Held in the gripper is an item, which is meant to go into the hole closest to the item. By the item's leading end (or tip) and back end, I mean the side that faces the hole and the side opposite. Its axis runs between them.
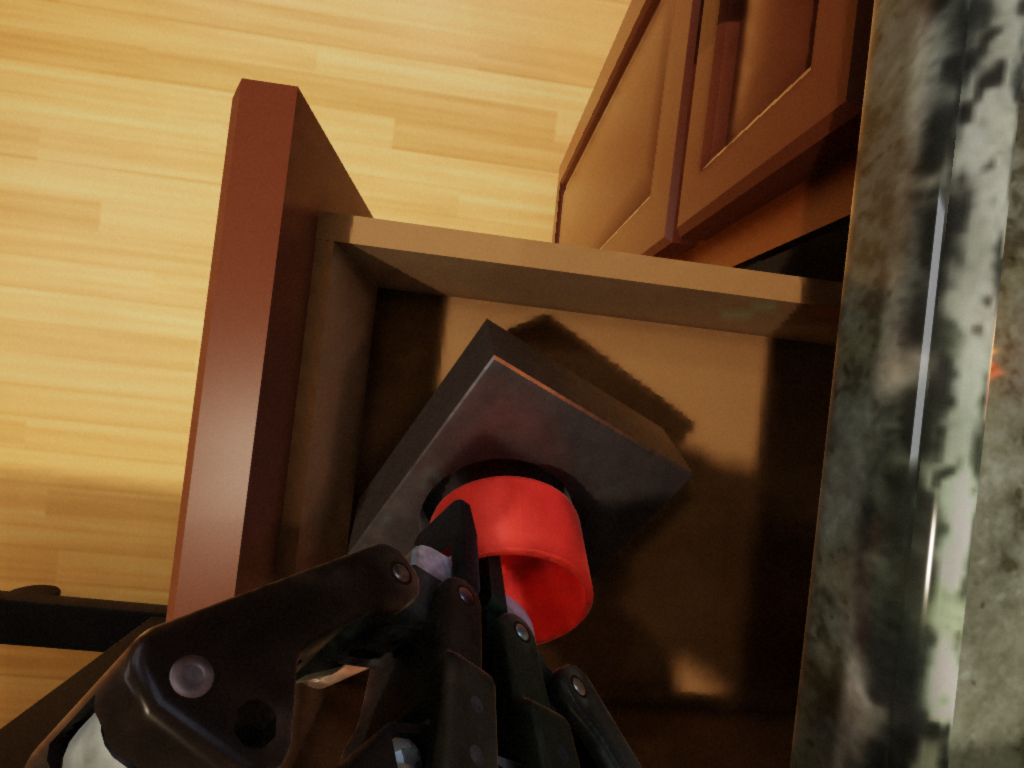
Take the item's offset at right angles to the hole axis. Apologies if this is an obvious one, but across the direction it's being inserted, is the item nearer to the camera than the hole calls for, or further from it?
nearer

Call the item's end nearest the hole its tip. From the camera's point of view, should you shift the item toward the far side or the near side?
The far side

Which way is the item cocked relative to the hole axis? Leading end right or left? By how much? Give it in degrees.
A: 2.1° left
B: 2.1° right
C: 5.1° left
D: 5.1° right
D

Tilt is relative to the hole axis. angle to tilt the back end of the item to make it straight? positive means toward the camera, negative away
+8.4°
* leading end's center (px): (504, 523)
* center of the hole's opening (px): (497, 522)
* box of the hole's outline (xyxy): [418, 458, 572, 578]
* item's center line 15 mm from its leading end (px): (505, 559)
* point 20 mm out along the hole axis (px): (502, 563)
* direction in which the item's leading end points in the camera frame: [-0.03, -0.59, 0.81]
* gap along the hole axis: 9 mm
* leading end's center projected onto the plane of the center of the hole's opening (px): (502, 505)
